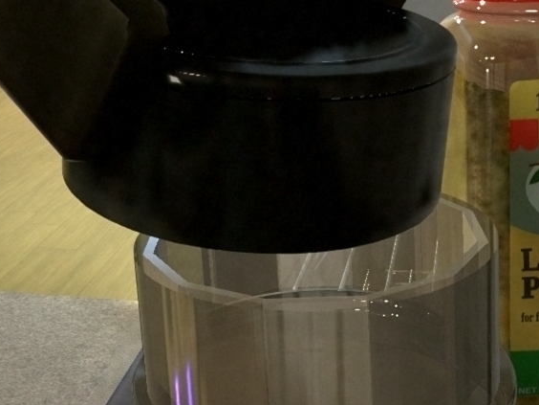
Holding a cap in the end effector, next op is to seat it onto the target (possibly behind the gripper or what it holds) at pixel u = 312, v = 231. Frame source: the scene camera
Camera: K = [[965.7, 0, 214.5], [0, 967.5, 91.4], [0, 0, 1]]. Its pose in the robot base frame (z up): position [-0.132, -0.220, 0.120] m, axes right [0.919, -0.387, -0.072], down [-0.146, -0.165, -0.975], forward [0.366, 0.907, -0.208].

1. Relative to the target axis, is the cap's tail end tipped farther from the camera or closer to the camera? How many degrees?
Closer, 5 deg
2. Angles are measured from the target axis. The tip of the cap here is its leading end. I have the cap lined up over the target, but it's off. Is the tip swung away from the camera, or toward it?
Away from the camera.
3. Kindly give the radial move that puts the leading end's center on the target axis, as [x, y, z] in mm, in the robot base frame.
[5.3, -8.1, 0.0]
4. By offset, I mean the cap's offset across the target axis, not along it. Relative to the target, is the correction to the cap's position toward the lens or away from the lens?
Toward the lens
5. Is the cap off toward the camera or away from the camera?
away from the camera
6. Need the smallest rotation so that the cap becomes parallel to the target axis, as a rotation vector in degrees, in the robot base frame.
[-8, -4, 0]
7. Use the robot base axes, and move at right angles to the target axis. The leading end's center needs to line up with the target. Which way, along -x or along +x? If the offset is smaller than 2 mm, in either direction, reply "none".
+x
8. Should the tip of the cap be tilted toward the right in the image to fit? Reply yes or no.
yes
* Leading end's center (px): (250, 169)
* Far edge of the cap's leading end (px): (253, 110)
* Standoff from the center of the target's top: 8 mm
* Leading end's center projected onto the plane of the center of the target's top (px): (254, 222)
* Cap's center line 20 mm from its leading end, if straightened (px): (241, 33)
